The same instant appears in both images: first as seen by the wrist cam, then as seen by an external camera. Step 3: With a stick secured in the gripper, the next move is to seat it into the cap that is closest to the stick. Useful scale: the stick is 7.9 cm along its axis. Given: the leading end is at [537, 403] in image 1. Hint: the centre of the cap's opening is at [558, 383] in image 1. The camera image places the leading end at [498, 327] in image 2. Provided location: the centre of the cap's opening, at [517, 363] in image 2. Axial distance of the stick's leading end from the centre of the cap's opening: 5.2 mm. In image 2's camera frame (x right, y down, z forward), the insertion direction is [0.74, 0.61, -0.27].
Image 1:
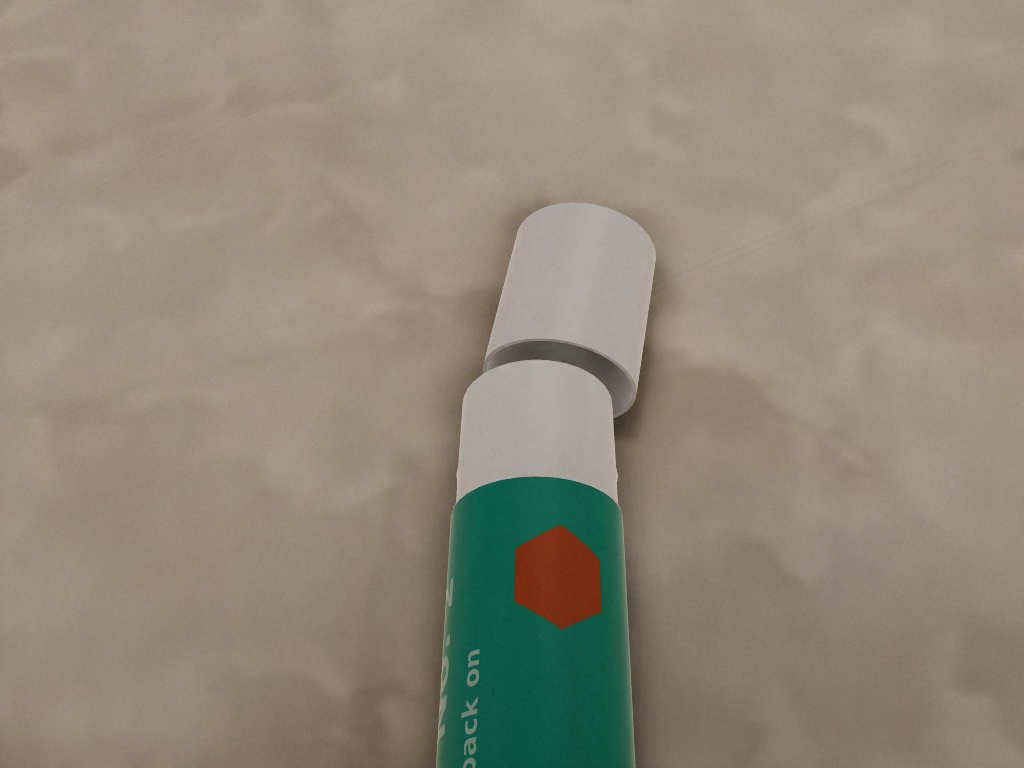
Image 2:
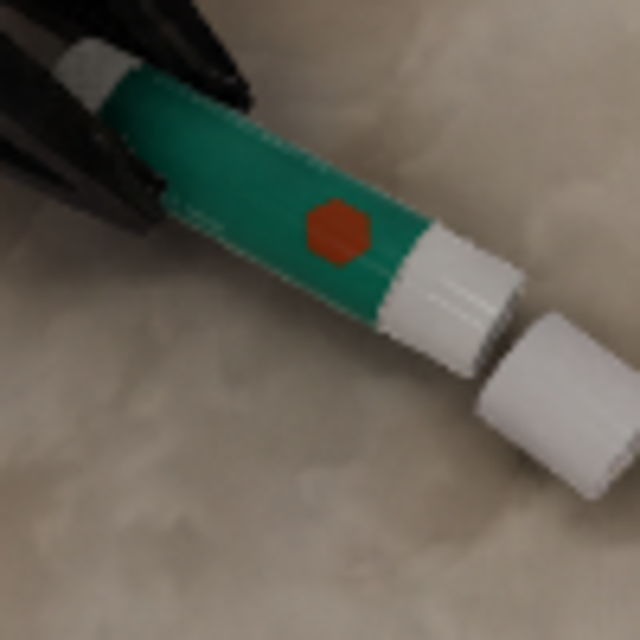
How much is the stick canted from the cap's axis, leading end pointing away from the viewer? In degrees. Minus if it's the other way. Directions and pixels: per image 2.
8
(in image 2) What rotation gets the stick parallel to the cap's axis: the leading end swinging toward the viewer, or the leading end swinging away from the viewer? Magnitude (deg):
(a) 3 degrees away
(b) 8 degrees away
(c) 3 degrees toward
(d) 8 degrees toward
d
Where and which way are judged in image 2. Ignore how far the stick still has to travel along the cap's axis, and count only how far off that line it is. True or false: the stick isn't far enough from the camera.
True
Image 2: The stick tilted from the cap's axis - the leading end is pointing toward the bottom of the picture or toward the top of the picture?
up
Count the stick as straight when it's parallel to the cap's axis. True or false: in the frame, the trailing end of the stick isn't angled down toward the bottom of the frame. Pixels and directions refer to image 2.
False
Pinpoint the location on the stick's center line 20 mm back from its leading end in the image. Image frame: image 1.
[536, 554]
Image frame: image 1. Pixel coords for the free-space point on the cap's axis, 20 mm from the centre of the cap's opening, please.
[529, 529]
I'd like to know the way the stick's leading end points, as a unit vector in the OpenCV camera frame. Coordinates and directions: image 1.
[0.02, -0.80, 0.60]
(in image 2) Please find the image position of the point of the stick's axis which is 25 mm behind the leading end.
[357, 249]
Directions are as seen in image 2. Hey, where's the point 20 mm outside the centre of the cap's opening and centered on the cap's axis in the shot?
[417, 287]
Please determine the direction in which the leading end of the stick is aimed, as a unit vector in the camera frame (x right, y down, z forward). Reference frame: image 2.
[0.85, 0.50, -0.16]
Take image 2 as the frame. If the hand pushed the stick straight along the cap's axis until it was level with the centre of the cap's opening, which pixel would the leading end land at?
[525, 347]
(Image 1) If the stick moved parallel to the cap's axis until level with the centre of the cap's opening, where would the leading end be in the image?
[544, 368]
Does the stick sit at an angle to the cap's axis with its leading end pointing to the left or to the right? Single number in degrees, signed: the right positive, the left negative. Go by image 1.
-9
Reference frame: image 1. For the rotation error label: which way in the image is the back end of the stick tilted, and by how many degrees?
Right, 9°
